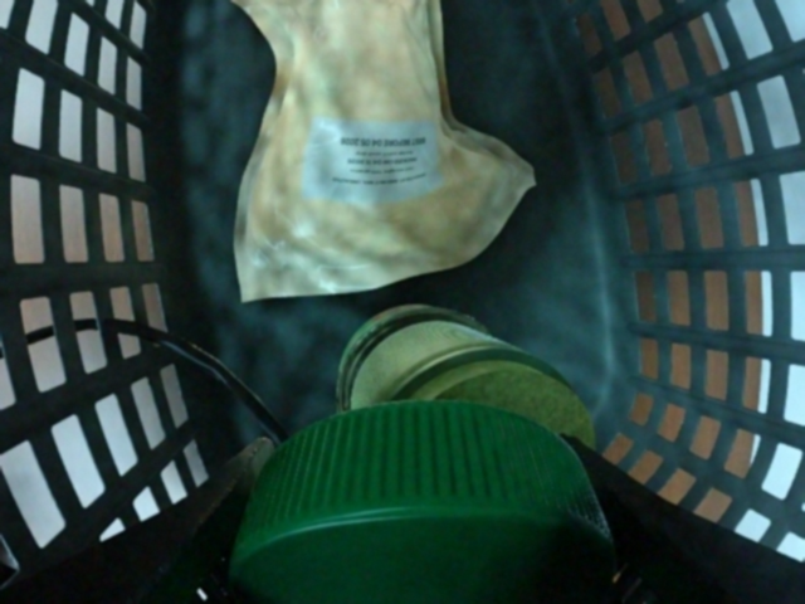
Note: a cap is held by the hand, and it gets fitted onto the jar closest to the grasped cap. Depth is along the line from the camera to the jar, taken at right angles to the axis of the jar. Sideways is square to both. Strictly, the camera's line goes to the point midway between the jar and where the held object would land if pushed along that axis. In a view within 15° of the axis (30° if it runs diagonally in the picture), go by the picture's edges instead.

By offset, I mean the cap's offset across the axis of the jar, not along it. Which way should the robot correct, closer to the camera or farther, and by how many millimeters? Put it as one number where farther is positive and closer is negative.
+12.1 mm
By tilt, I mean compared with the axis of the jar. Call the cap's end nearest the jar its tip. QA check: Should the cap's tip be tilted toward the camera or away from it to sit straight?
The tip should be tilted 13° away from the camera.
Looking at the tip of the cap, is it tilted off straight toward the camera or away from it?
Toward
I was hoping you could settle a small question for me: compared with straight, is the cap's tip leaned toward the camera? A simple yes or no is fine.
Yes
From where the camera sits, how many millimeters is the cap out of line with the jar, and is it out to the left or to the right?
19.6 mm, to the left
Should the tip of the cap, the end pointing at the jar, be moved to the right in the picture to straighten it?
No
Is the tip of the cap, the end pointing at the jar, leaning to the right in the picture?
Yes
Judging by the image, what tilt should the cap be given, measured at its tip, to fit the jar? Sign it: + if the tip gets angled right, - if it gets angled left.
-16°
